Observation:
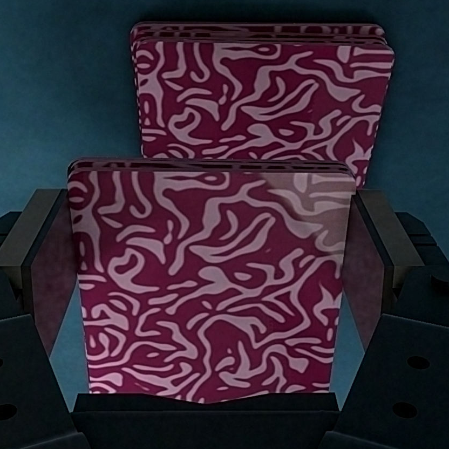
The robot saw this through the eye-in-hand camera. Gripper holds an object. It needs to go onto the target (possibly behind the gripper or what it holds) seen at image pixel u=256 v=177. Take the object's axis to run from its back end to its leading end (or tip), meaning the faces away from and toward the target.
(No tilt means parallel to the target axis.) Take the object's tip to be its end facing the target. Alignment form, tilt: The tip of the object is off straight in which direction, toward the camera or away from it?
The tip is off straight by 13° away from the camera.

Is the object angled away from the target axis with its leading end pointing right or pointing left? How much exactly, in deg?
1° left

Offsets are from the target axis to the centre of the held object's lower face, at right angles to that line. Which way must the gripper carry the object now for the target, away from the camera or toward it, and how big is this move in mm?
Toward the camera, 6.1 mm.

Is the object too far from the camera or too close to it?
Too far from the camera, by 6.1 mm.

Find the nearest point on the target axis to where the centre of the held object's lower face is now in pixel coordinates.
(260, 299)

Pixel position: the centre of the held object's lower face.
(207, 314)

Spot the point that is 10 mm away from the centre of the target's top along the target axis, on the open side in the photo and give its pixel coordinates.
(257, 206)

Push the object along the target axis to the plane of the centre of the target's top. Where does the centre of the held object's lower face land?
(210, 192)

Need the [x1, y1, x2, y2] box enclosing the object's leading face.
[66, 153, 352, 435]

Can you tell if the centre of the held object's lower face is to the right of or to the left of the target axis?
Left

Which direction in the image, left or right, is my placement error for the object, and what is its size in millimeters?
Left, 12.1 mm
